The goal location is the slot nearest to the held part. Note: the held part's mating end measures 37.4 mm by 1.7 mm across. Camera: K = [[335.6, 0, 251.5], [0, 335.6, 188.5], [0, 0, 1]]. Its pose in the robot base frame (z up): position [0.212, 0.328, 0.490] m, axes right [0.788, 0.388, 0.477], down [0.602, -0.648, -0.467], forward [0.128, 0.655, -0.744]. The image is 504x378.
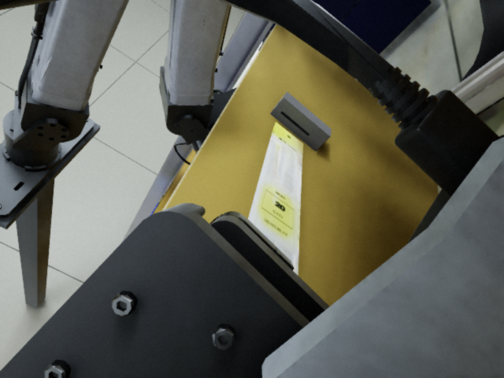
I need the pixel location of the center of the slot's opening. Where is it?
(295, 123)
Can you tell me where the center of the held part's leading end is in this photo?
(289, 133)
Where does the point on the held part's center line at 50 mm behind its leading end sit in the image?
(286, 152)
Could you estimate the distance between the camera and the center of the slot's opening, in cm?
36.6 cm
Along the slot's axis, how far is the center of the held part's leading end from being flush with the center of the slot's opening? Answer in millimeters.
Hard to tell at this size: about 0 to 19 mm. A closer look would settle it.
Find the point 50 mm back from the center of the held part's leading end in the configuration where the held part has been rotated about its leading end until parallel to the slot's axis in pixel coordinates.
(281, 152)
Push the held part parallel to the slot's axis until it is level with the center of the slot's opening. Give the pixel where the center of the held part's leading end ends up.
(291, 129)
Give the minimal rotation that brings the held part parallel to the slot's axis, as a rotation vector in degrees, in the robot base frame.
[4, -1, -4]
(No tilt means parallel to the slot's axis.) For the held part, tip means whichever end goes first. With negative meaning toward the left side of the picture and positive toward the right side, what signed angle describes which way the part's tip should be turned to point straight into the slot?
+5°
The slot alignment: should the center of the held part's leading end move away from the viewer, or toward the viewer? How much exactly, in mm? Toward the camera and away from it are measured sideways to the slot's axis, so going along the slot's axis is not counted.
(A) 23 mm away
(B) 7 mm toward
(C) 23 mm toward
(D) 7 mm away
B
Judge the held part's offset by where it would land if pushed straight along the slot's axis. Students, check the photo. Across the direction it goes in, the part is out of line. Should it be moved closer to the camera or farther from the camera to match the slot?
Closer
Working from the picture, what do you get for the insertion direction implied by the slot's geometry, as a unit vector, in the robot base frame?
[0.00, 0.96, -0.28]
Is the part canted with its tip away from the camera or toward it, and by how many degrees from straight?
Tip away from the camera, 3°
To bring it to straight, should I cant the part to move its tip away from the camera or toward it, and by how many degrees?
Tip toward the camera, 3°
